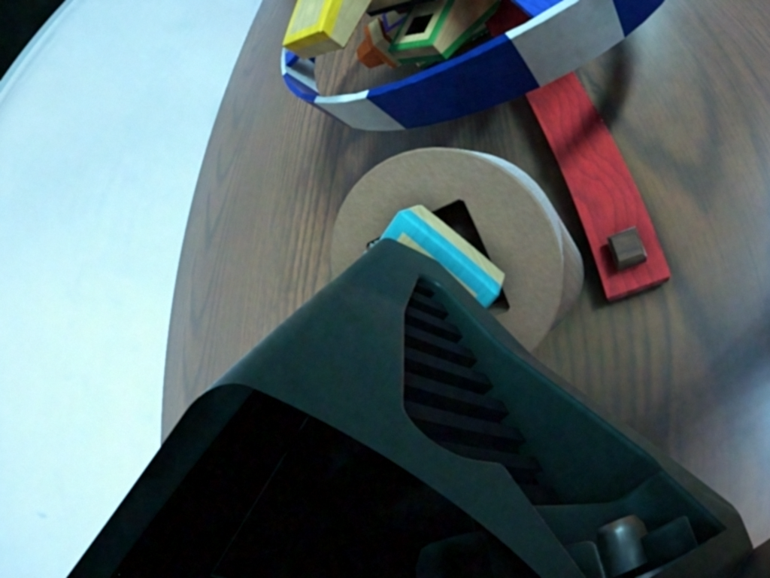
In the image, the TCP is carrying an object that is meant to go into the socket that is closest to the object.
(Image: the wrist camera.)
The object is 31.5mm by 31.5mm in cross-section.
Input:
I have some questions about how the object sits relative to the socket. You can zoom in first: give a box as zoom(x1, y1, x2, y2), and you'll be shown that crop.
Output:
zoom(300, 140, 560, 400)
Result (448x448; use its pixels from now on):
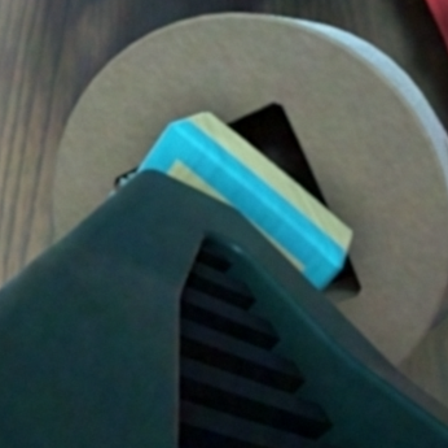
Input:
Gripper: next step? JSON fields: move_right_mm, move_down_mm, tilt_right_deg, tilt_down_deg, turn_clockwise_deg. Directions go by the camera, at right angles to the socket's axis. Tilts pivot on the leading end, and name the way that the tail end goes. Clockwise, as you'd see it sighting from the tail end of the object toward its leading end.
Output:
{"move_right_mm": 0.1, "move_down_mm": 0.1, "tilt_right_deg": -2, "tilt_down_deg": 0, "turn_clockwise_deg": 27}
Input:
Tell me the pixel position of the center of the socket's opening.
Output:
[232, 234]
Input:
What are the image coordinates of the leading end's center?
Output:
[225, 239]
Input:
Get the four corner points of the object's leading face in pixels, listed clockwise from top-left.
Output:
[206, 107], [357, 233], [241, 358], [109, 244]
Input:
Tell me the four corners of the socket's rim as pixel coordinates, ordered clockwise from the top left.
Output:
[110, 180], [279, 98], [364, 294], [191, 349]
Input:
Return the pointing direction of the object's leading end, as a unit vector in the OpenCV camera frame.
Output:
[0.40, -0.31, 0.86]
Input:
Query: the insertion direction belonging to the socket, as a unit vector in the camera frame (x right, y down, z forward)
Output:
[0.43, -0.30, 0.85]
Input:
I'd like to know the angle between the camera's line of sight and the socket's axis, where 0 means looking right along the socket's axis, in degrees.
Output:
25 deg
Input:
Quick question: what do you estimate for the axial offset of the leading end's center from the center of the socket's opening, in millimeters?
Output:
3.6 mm
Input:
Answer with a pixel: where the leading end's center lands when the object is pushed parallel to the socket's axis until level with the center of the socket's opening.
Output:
[232, 233]
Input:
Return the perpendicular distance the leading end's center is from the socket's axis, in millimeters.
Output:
0.1 mm
